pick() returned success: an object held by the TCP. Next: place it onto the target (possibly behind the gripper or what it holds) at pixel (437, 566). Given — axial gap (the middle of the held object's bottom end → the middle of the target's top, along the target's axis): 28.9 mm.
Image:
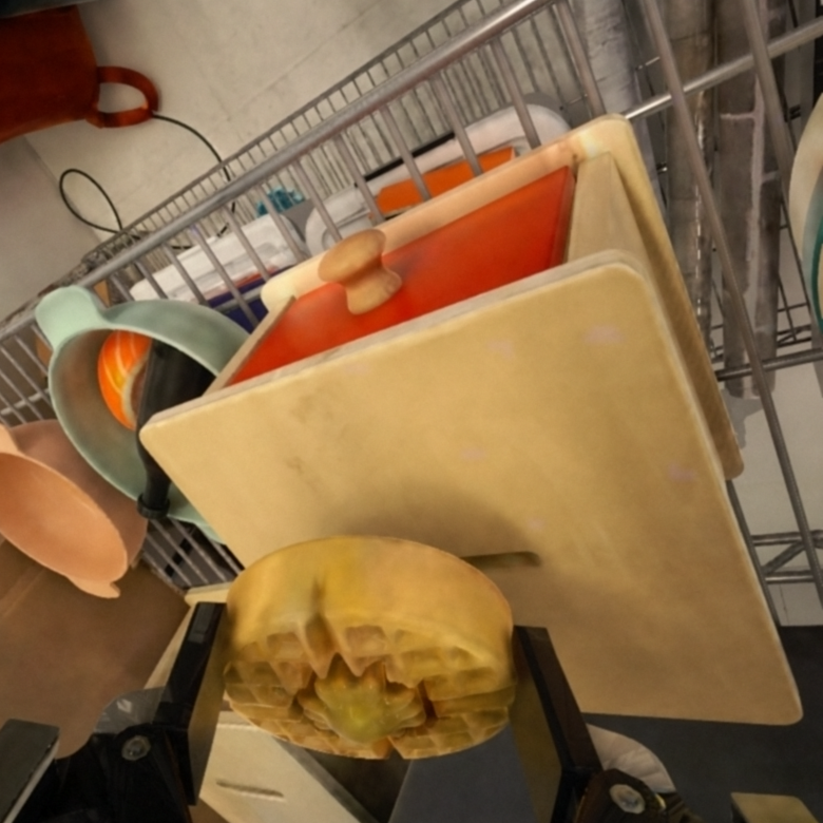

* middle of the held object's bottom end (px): (364, 617)
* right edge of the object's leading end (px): (503, 635)
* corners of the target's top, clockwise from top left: (128, 432), (638, 251), (809, 728), (352, 700)
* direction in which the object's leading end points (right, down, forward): [0.12, -0.65, 0.75]
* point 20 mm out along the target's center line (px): (423, 623)
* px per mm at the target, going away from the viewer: 2.1
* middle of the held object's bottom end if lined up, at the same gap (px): (416, 651)
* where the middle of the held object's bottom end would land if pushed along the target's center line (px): (391, 536)
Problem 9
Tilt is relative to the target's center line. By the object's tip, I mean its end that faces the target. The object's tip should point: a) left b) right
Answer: b
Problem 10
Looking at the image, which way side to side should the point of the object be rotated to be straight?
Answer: Right
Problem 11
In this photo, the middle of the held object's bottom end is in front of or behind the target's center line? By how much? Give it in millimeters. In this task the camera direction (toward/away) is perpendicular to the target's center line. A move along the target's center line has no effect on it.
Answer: 6.7 mm in front
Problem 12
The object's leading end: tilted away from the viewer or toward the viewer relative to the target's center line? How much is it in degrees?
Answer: 1 deg away
